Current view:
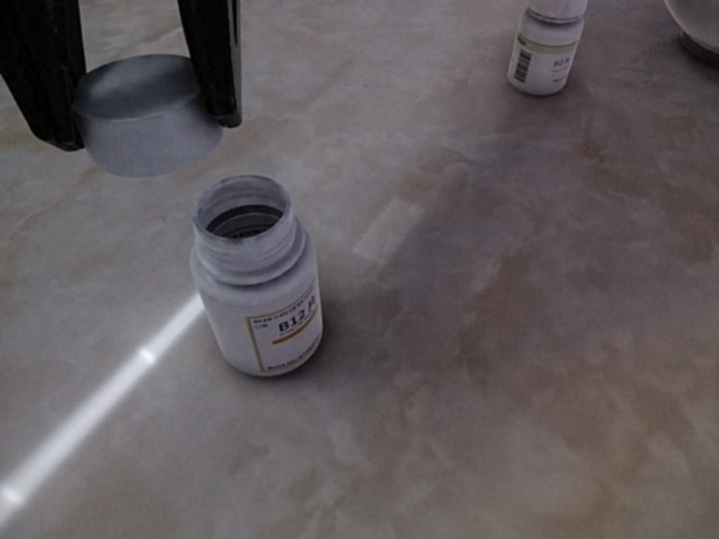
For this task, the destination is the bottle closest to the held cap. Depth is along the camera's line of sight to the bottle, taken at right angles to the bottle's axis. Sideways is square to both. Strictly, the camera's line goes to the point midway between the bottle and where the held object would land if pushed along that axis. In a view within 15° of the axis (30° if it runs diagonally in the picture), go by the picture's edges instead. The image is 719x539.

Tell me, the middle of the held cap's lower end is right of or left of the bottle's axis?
Left
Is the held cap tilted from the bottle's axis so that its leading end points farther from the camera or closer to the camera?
Closer
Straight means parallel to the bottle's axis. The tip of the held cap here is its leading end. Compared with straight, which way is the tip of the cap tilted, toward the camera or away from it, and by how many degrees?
Toward the camera, 4°
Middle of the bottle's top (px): (241, 206)
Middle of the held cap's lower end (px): (158, 138)
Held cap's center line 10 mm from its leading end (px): (143, 96)
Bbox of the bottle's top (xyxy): [192, 174, 290, 241]
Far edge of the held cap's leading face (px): (151, 108)
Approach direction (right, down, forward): [0.00, 0.64, 0.77]
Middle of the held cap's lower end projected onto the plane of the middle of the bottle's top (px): (182, 208)
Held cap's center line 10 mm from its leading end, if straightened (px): (143, 98)
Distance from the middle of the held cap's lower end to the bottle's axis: 0.0145 m
